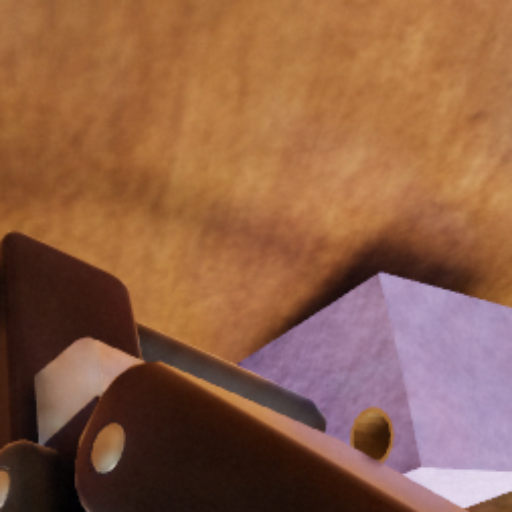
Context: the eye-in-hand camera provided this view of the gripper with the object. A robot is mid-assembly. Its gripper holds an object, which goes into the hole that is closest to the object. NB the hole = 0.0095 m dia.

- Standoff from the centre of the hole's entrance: 8.1 mm
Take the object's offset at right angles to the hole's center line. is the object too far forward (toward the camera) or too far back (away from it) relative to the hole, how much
too far back, 6.9 mm
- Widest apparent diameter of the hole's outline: 52 px
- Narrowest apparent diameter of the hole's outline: 37 px
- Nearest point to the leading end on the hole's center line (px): (341, 435)
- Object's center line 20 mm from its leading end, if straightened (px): (232, 419)
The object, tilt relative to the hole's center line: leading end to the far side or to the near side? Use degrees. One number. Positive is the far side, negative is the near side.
3
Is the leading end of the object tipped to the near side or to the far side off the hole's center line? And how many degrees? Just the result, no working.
3° to the far side
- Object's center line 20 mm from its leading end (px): (241, 395)
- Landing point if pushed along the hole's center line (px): (346, 430)
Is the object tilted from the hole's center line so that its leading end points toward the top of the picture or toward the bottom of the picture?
Down
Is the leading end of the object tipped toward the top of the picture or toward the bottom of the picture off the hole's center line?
Down
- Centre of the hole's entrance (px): (371, 437)
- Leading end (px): (316, 427)
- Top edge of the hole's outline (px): (374, 411)
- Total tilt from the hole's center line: 12°
